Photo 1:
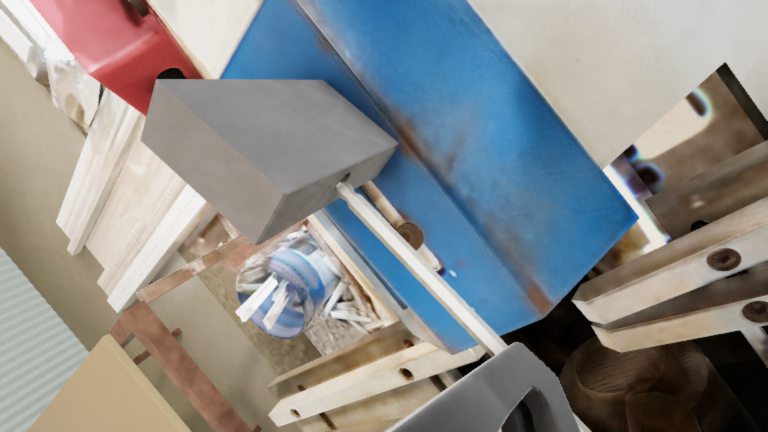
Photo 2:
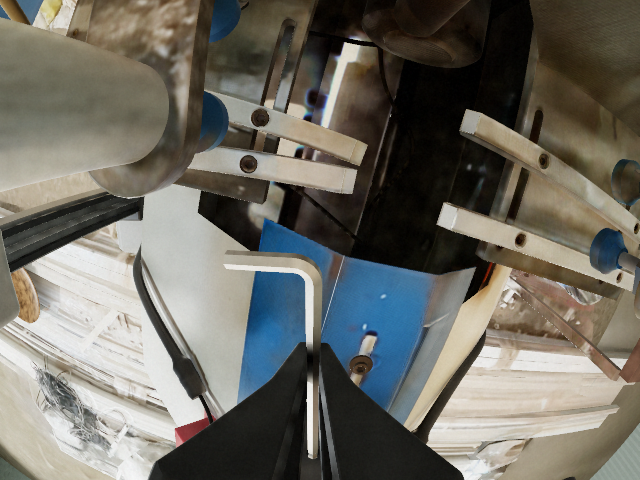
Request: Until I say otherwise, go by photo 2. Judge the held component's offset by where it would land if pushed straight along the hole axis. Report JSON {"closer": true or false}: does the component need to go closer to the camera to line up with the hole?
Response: {"closer": false}
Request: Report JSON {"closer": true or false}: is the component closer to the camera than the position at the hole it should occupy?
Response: {"closer": true}
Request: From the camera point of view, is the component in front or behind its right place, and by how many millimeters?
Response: In front, 3 mm
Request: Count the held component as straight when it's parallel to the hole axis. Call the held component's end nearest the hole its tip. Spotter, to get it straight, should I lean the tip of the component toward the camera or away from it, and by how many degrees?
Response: Toward the camera, 9°
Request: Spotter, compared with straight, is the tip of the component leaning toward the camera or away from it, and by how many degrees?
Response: Away from the camera, 9°
